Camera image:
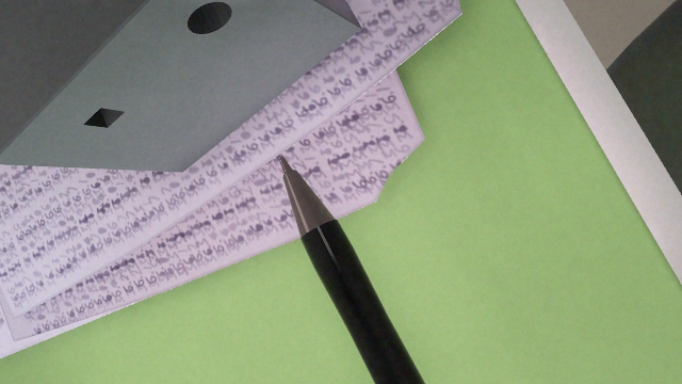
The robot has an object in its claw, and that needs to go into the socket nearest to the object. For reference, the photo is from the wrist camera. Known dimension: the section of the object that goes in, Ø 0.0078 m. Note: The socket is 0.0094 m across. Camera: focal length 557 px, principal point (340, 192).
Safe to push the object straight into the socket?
Not yet. Swing the object's back end 2 degrees towards the camera, pivoting on its leading end. Shift the object 0.21 cm towards the camera. Then push it straight in.
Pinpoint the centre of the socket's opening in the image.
(209, 18)
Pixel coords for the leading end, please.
(280, 156)
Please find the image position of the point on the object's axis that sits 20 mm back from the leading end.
(329, 248)
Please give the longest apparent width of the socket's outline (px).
47
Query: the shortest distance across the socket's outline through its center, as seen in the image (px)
29
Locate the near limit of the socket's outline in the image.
(203, 5)
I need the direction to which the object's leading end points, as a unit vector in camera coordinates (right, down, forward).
[-0.47, -0.86, 0.19]
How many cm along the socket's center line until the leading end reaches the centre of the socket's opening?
3.20 cm
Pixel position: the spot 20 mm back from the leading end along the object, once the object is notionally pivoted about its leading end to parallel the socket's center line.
(326, 249)
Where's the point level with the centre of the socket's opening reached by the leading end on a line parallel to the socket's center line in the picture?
(213, 23)
